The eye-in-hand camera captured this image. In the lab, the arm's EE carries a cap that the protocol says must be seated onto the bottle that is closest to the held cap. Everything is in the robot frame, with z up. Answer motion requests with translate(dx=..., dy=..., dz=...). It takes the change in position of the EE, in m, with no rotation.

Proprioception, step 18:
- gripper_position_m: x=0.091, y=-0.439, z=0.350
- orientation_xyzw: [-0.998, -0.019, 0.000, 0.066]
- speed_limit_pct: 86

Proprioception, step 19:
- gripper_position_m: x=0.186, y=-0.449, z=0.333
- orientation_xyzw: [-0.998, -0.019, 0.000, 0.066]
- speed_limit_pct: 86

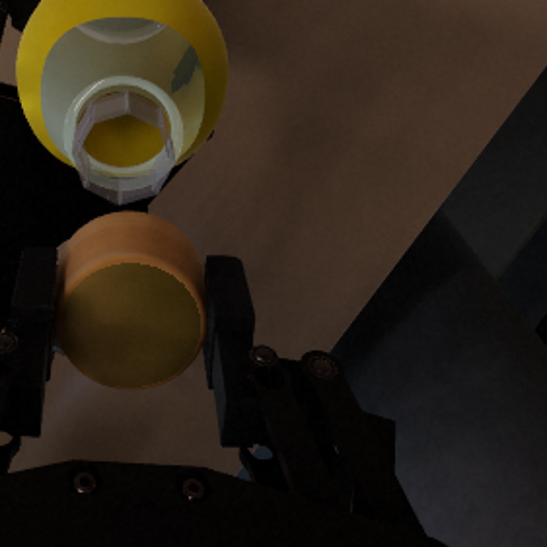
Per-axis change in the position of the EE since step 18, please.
x=0.095, y=-0.010, z=-0.017
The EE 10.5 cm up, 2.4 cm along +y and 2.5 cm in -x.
translate(dx=-0.025, dy=0.024, dz=0.105)
